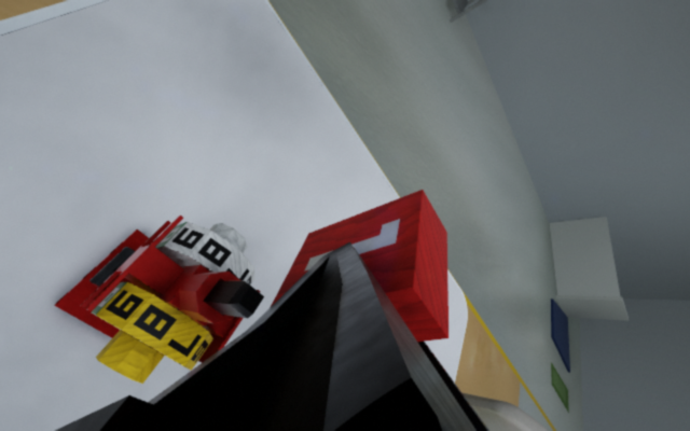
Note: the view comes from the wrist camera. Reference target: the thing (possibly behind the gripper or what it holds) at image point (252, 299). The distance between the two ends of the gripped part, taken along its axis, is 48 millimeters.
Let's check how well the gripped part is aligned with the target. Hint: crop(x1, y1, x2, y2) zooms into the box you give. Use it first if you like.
crop(200, 160, 410, 370)
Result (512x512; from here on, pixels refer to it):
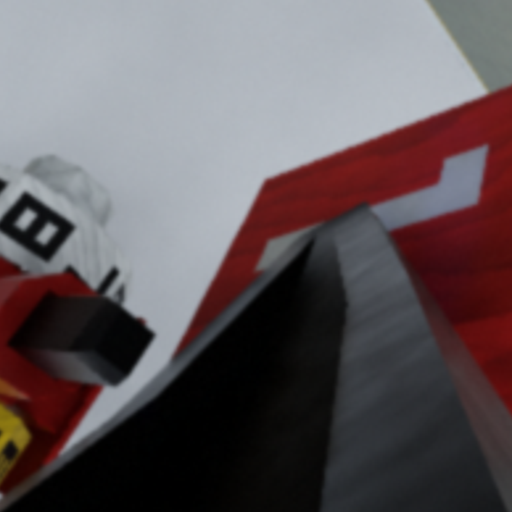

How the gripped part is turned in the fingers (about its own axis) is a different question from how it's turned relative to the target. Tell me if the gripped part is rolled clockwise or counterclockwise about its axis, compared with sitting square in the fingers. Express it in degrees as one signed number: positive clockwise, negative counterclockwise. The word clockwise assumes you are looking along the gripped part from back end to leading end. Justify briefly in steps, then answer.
Across its leading end, its midline runs from [216, 270] to [294, 354]
Square in the fingers, that would run from [217, 268] to [293, 355]
So it's rolled about 1° counterclockwise
Final answer: -1

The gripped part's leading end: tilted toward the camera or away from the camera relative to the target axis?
Toward

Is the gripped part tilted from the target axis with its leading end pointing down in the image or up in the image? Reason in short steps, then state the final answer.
Leading end at [256, 313]
30 mm back along its center line: [434, 266]
If it were straight, that would be at [416, 316]
The difference has a component of 53.6 px up in the image
At about 8.37 px/mm, that's 53.6 / 8.37 = 6.4 mm
Its back end leans asin(6.4 / 30) = 12° that way, so its leading end points down in the image
Final answer: Down
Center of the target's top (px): [126, 342]
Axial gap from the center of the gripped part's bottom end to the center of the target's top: 37.6 mm
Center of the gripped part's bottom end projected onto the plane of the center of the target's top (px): [125, 311]
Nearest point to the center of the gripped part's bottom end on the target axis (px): [258, 352]
